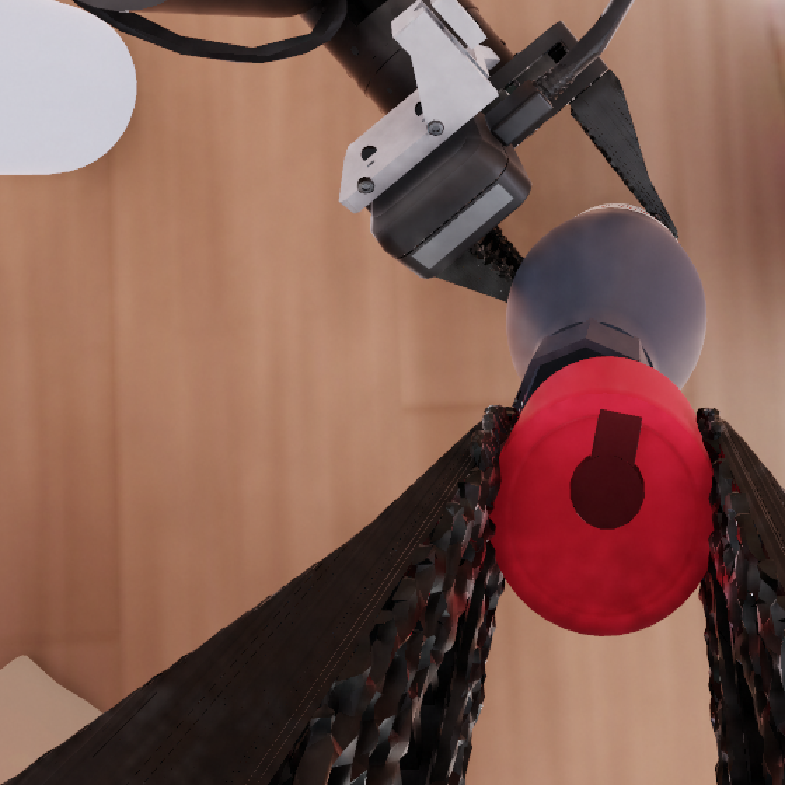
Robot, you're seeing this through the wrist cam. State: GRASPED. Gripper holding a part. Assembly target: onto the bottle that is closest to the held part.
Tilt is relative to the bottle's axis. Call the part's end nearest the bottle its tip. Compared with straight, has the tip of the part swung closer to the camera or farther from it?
farther
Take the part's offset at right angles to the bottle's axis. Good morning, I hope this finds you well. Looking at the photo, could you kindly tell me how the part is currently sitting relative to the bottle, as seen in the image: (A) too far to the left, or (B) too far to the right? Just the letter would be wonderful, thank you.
B
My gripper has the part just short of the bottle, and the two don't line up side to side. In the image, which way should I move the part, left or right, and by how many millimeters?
Left, 4.8 mm
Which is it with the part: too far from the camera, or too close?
Too far from the camera, 4.1 mm.
